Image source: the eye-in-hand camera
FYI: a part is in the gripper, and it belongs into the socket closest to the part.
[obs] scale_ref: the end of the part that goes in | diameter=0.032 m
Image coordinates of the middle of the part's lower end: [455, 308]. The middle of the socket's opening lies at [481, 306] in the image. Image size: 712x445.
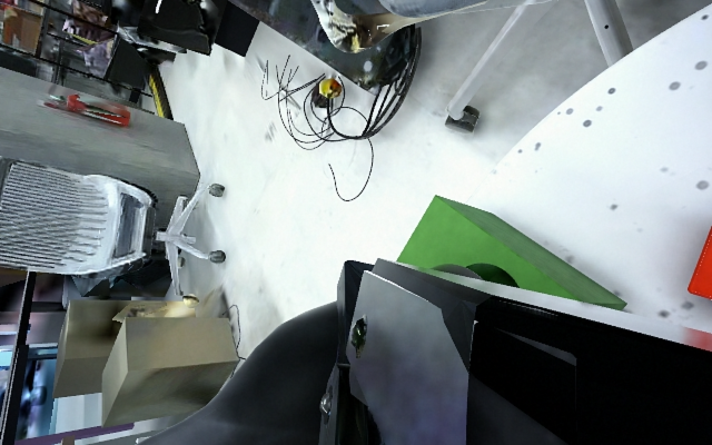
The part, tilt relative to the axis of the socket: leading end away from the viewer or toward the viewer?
Away

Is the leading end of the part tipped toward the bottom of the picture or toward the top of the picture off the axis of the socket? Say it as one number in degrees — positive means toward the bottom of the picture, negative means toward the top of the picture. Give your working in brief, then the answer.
Leading end at [455, 308]
50 mm back along its center line: [358, 364]
If it were straight, that would be at [344, 309]
The difference has a component of 54.7 px toward the bottom of the picture
At about 4.17 px/mm, that's 54.7 / 4.17 = 13.1 mm
Its back end leans asin(13.1 / 50) = 15° that way, so its leading end points toward the top of the picture
=> -15

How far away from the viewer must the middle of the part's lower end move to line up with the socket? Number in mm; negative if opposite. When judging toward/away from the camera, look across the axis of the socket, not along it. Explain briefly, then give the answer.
Leading end at [455, 308], socket at [481, 306]
Gap along the axis ≈ 18.2 mm
Pushed straight in, it lands at [482, 308]
Its miss has a component of 0.9 px toward the viewer
Scale that way ≈ 2.43 px/mm
Offset = 0.9 / 2.43 = 0.4 mm
=> 0.4
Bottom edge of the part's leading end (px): [464, 354]
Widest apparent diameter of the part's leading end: 97 px
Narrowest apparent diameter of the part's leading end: 78 px
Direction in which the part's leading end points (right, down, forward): [0.67, -0.10, 0.74]
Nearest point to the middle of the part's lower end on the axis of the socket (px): [454, 306]
